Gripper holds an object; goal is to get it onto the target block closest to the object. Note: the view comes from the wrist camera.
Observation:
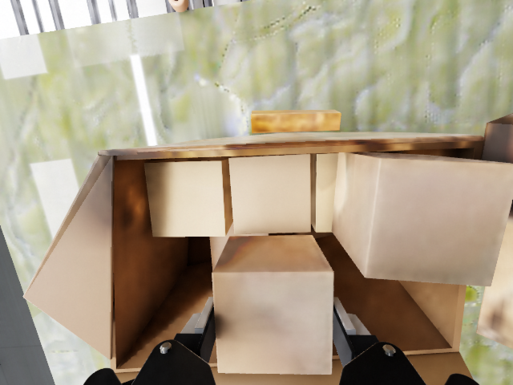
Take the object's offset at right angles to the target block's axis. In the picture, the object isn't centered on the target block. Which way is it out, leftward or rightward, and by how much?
Rightward, 29.9 mm
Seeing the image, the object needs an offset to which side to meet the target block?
The left
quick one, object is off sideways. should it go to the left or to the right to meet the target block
to the left
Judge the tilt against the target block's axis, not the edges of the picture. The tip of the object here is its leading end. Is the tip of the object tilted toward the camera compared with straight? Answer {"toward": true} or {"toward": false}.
{"toward": false}
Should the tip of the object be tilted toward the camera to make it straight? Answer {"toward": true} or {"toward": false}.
{"toward": true}
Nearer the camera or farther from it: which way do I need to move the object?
Farther from it.
